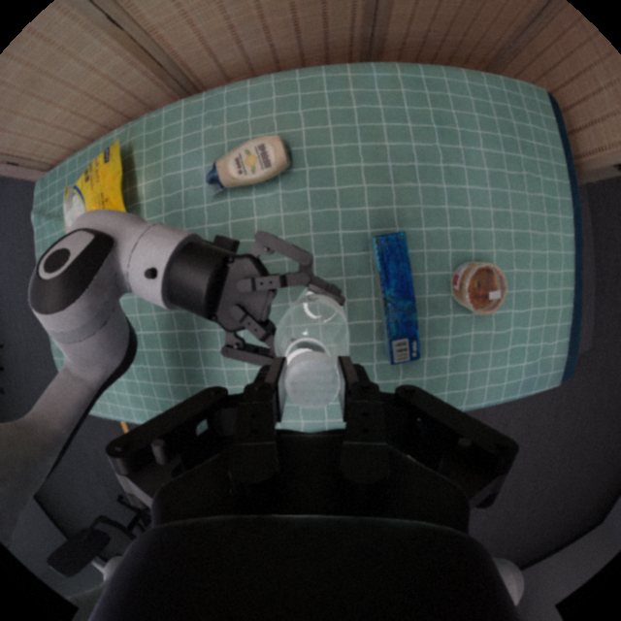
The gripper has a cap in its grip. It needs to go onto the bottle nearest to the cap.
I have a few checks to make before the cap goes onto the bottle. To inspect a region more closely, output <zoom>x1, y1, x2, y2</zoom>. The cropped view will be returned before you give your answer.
<zoom>260, 330, 360, 430</zoom>
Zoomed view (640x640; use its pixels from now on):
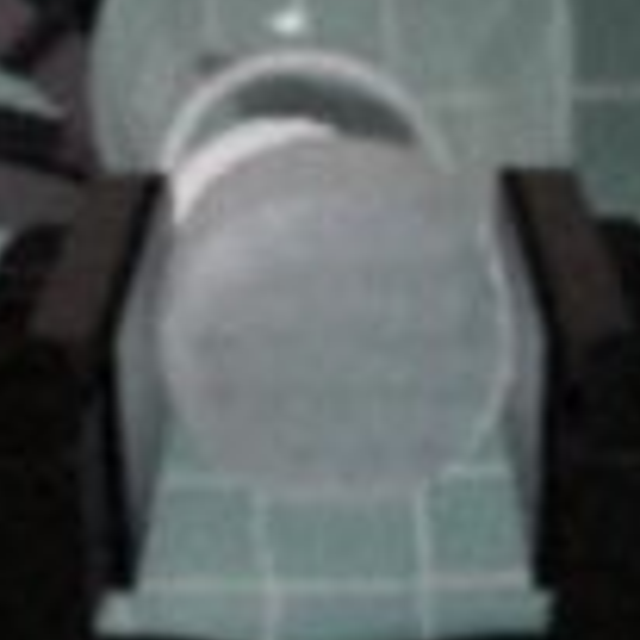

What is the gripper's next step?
Swing the cap's tail end 4° left, pivoting on its leading end. Shift the cap 4.7 mm left and 1.3 mm away from the camera. Then guide it straight on.

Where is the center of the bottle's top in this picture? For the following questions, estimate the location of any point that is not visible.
(292, 244)

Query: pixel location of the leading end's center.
(333, 291)

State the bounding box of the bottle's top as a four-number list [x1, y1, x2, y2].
[157, 116, 428, 364]

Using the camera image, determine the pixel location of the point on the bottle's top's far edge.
(267, 361)

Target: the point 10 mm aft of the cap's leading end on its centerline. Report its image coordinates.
(334, 339)

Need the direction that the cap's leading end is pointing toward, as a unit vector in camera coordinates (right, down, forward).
[0.00, -0.19, 0.98]

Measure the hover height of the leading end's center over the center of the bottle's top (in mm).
11.0 mm

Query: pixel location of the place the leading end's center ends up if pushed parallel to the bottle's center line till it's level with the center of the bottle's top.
(342, 242)

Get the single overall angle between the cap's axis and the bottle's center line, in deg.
5°
